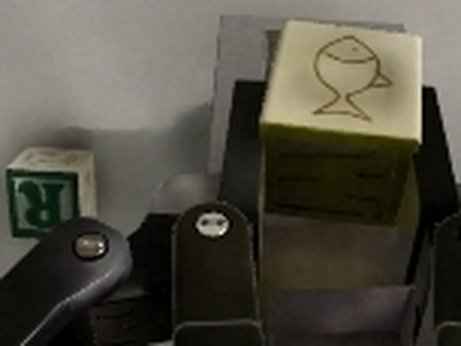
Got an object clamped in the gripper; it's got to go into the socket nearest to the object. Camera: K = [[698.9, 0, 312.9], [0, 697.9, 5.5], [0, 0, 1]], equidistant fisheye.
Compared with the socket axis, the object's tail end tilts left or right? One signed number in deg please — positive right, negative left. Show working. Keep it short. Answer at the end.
Leading end at (333,168)
20 mm back along its center line: (343,108)
If it were straight, that would be at (344,99)
The difference has a component of 0.1 px left
At about 4.85 px/mm, that's 0.1 / 4.85 = 0.0 mm
Its tail end leans asin(0.0 / 20) = 0° that way
So: 0

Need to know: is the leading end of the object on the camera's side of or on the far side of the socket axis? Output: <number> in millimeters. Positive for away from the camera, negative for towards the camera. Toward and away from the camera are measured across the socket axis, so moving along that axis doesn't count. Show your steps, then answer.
Leading end at (333,168), socket at (329,177)
Gap along the axis ≈ 11.8 mm
Pushed straight in, it lands at (328,203)
Its miss has a component of 25.8 px towards the camera
Scale that way ≈ 2.93 px/mm
Offset = 25.8 / 2.93 = 8.8 mm
So: -8.8

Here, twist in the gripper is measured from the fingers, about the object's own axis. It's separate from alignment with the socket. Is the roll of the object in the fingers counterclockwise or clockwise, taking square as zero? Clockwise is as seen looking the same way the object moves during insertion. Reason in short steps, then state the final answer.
Across its leading end, its midline runs from (268,159) to (399,176)
Square in the fingers, that would run from (267,164) to (399,170)
So it's rolled about 6° clockwise
So: Clockwise

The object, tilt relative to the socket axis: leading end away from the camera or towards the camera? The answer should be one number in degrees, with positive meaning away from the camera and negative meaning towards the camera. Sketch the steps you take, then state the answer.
If it were straight, the object would be seen about 46° from end-on
It's seen about 39° from end-on
Its tail end leans 46 - 39 = 7° towards the camera, so its leading end points away from the camera
So: 7

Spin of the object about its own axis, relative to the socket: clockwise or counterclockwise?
Clockwise

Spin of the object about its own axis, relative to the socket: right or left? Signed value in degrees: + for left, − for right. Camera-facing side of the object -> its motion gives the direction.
9

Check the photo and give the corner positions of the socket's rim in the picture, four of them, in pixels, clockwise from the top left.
(264,132), (384,135), (403,227), (265,225)

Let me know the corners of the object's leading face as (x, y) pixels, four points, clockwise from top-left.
(278,110), (401,126), (396,232), (257,213)

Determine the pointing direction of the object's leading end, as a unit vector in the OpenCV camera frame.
[-0.08, 0.78, 0.62]

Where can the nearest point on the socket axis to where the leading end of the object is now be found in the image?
(335,142)
